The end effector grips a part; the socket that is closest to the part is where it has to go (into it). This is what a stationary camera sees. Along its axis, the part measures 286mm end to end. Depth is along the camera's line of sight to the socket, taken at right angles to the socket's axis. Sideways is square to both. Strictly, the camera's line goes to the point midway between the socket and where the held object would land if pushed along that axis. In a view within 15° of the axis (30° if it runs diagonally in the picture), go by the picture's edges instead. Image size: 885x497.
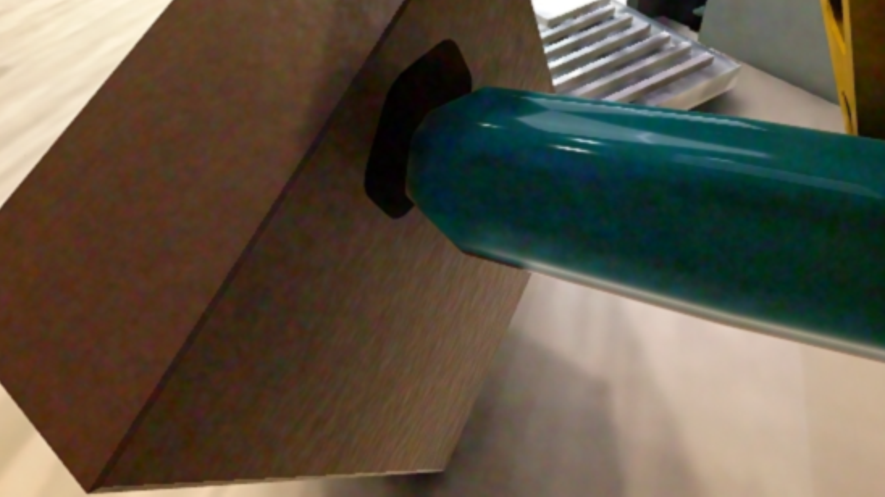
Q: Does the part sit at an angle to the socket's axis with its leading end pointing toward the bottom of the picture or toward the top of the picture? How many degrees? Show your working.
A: Leading end at (417, 157)
30 mm back along its center line: (667, 207)
If it were straight, that would be at (654, 264)
The difference has a component of 59.1 px toward the top of the picture
At about 9.45 px/mm, that's 59.1 / 9.45 = 6.3 mm
Its back end leans asin(6.3 / 30) = 12° that way, so its leading end points toward the bottom of the picture
Final answer: down, 12°
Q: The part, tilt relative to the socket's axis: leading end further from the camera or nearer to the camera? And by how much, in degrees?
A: nearer, 5°
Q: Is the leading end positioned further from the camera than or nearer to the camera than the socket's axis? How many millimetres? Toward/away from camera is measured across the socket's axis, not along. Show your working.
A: Leading end at (417, 157), socket at (424, 129)
Gap along the axis ≈ 1.6 mm
Pushed straight in, it lands at (408, 153)
Its miss has a component of 5.5 px nearer to the camera
Scale that way ≈ 3.42 px/mm
Offset = 5.5 / 3.42 = 1.6 mm
Final answer: nearer, 1.6 mm
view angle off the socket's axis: 63°
